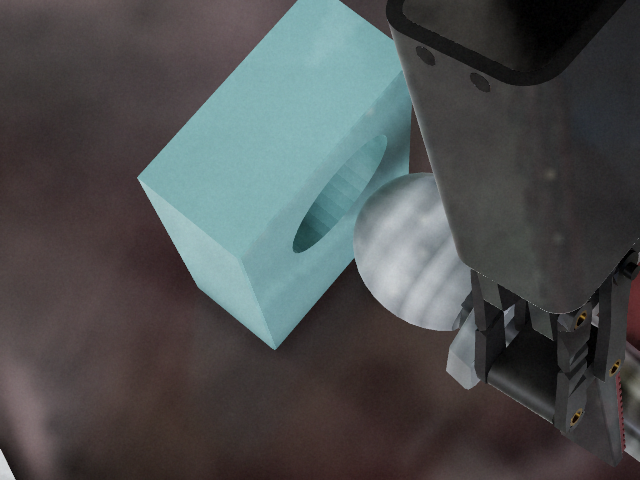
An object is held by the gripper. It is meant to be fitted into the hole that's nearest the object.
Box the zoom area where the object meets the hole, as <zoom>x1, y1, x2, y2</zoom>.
<zoom>260, 60, 540, 340</zoom>
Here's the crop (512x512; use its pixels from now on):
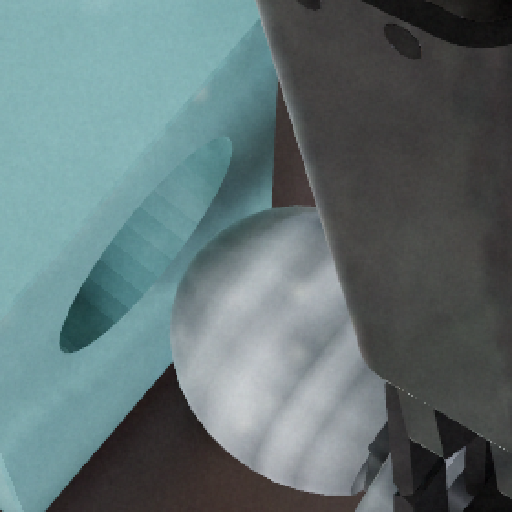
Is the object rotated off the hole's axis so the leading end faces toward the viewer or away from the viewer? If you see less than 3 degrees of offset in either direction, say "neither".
neither
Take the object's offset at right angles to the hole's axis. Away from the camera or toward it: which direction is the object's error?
Toward the camera.
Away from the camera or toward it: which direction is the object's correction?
Away from the camera.
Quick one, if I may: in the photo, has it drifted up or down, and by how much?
Up, 5 mm
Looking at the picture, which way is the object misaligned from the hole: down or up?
Up
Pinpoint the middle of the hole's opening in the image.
(147, 246)
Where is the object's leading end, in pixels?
(199, 256)
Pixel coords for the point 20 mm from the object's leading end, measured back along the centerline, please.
(275, 316)
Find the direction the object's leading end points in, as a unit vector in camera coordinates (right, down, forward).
[-0.76, -0.61, 0.25]
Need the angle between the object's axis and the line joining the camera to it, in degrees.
76
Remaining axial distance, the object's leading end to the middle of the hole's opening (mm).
10 mm
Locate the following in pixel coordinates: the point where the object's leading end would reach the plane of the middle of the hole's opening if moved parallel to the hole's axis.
(159, 225)
